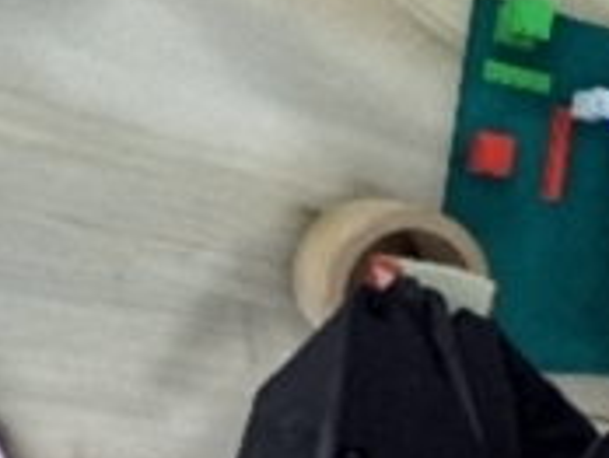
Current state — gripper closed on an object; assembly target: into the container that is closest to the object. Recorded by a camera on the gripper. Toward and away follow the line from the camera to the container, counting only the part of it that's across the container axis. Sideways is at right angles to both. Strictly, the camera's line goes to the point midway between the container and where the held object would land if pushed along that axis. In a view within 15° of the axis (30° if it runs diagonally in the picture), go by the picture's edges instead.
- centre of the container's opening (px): (411, 296)
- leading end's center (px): (407, 304)
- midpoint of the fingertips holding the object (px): (456, 293)
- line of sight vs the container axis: 22 deg
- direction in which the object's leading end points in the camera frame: [-0.37, -0.08, 0.93]
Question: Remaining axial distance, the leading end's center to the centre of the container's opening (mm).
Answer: Can't tell exactly at this size: probably 0 to 15 mm. A closer look would settle it.
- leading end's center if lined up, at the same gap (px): (412, 297)
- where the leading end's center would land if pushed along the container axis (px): (405, 303)
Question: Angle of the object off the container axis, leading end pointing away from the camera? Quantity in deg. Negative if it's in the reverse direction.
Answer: 0
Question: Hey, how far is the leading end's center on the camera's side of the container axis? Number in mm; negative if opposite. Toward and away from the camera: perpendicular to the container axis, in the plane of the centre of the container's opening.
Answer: 0.4
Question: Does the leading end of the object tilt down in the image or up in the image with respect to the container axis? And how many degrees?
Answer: 0 deg
